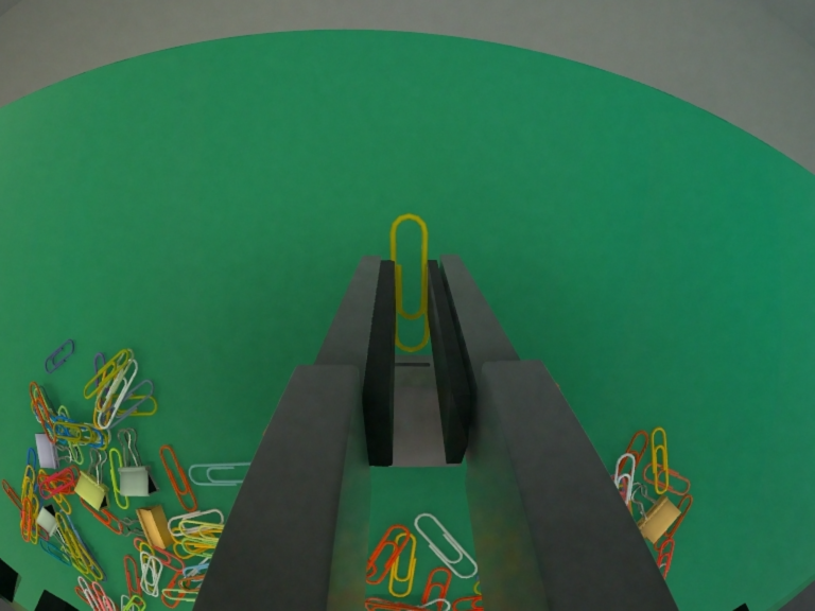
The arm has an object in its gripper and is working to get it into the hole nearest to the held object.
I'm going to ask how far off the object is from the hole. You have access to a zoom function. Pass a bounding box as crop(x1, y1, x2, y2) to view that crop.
crop(290, 240, 530, 480)
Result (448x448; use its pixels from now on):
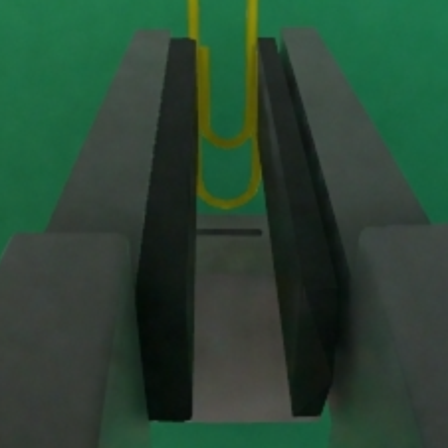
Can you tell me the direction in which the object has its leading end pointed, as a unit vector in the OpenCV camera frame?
[0.00, 0.91, 0.41]
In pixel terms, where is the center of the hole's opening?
[228, 232]
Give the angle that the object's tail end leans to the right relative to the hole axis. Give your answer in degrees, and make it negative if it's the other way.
-1
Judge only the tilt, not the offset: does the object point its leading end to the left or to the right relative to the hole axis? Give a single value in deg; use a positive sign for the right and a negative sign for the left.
1
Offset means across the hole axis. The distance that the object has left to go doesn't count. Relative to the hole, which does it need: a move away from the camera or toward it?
away
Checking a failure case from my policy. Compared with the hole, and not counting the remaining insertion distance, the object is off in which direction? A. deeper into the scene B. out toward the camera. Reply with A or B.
B
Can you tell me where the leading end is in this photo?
[226, 208]
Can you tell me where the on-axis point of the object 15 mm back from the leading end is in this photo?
[226, 100]
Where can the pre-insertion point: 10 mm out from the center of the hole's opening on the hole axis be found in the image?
[229, 166]
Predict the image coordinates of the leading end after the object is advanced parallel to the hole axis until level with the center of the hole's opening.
[225, 243]
